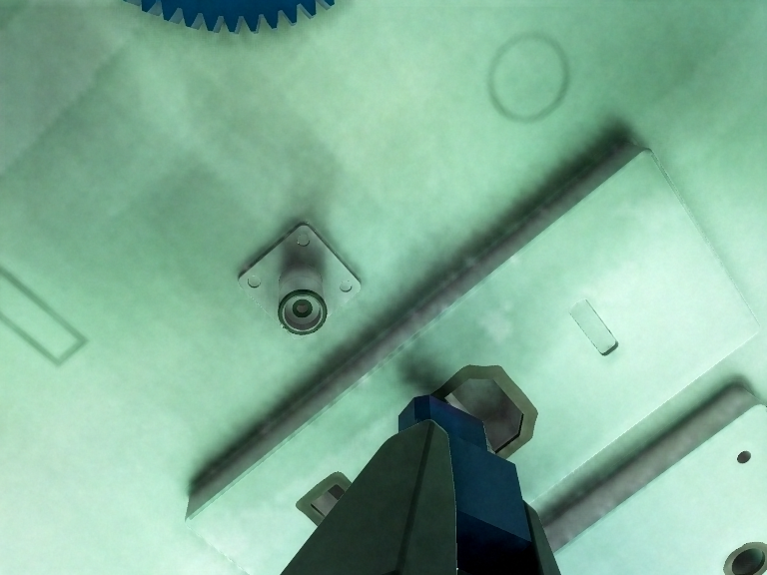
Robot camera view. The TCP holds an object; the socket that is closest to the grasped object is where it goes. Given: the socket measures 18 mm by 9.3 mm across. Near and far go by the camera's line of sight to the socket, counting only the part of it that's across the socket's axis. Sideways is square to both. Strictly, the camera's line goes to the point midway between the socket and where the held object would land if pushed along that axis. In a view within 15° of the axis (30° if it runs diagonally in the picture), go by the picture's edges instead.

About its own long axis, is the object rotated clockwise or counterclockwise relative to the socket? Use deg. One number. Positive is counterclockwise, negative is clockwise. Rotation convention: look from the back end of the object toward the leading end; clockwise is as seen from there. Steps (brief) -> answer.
Across its leading end, its midline runs from x=408, y=403 to x=479, y=437
Matched to the socket, that would run from x=420, y=394 to x=468, y=445
So it's rolled about 22° counterclockwise
So: 22
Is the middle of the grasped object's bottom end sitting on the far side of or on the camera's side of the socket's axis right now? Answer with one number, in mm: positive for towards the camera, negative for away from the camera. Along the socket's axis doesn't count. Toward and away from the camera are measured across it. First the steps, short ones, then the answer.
Leading end at x=444, y=420, socket at x=490, y=412
Gap along the axis ≈ 5.6 mm
Pushed straight in, it lands at x=438, y=405
Its miss has a component of 29.3 px towards the camera
Scale that way ≈ 4.18 px/mm
Offset = 29.3 / 4.18 = 7.0 mm
So: 7.0
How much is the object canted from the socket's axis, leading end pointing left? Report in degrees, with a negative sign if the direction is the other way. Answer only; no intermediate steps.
-13
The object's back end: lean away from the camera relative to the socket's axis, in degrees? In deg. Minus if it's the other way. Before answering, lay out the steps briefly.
Leading end at x=444, y=420
10 mm back along its center line: x=448, y=459
If it were straight, that would be at x=458, y=450
The difference has a component of 5.3 px away from the camera
At about 4.62 px/mm, that's 5.3 / 4.62 = 1.1 mm
Its back end leans asin(1.1 / 10) = 6° that way, so its leading end points towards the camera
So: 6
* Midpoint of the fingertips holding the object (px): x=452, y=468
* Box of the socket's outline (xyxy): [448, 378, 522, 450]
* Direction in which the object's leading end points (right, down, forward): [0.01, -0.52, 0.85]
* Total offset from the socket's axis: 11.2 mm
